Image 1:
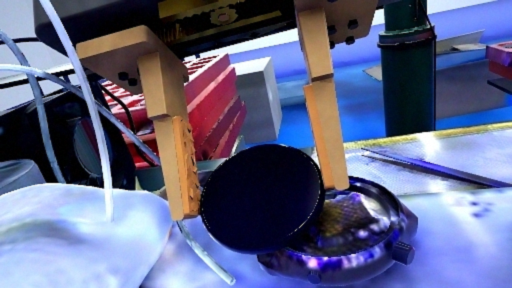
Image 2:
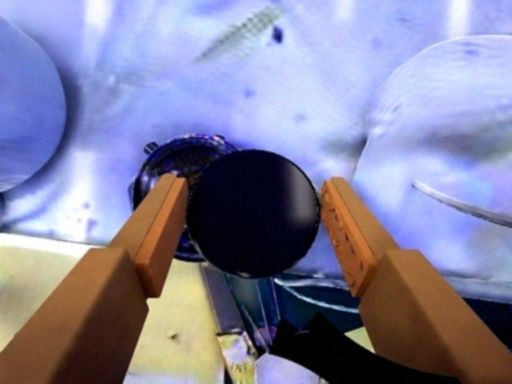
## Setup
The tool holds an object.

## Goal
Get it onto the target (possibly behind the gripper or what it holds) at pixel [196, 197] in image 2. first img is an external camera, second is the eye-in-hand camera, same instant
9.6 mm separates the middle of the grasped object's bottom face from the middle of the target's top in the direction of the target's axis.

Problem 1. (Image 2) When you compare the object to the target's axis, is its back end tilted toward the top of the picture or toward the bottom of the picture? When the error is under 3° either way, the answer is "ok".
Up
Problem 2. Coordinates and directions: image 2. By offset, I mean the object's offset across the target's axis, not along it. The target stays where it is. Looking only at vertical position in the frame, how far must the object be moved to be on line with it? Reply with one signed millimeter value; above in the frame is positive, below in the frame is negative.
+3.8 mm
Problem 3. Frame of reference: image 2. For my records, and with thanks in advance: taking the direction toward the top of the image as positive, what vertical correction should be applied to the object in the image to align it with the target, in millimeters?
+3.8 mm
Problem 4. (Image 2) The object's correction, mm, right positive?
-21.6 mm
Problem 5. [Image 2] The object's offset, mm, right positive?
21.6 mm
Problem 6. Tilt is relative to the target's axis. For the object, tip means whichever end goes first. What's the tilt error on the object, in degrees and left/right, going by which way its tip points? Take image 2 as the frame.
3° left
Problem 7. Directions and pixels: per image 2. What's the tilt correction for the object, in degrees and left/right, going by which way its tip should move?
3° right
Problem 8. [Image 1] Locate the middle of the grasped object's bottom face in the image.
(261, 194)
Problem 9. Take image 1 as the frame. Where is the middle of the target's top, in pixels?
(328, 213)
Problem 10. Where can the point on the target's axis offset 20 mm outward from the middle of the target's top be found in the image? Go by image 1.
(320, 162)
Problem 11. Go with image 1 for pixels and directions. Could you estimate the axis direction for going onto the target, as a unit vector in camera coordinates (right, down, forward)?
[0.21, 0.90, 0.38]
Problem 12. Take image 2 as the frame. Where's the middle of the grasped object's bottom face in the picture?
(253, 209)
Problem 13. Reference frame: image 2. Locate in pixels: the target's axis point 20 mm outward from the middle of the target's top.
(179, 197)
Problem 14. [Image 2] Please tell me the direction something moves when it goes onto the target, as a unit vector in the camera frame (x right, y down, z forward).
[0.00, 0.02, 1.00]
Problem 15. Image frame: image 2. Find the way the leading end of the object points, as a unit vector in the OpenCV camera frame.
[-0.05, 0.38, 0.92]
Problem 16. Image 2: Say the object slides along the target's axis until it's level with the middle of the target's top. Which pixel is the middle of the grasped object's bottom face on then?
(253, 207)
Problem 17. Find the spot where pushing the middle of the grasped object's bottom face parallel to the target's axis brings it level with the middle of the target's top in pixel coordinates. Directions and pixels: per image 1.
(266, 216)
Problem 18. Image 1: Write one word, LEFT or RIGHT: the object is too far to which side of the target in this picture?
LEFT
